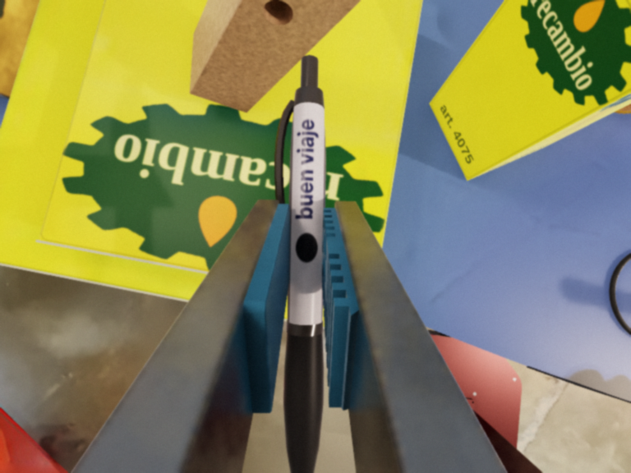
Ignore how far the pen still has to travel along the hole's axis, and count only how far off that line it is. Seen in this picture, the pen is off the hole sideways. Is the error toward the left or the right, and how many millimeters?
Toward the right, 10.1 mm
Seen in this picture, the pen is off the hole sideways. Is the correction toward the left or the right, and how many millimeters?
Toward the left, 10.1 mm
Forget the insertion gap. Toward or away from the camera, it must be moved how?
Away from the camera
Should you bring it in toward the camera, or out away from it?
Out away from it
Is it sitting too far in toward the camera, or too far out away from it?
Too far in toward the camera
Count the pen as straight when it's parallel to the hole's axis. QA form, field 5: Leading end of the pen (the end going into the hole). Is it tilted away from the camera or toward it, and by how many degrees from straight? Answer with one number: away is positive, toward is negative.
-3°
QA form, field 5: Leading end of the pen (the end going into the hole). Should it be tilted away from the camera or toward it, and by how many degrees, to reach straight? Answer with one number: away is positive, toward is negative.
3°
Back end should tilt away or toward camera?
toward
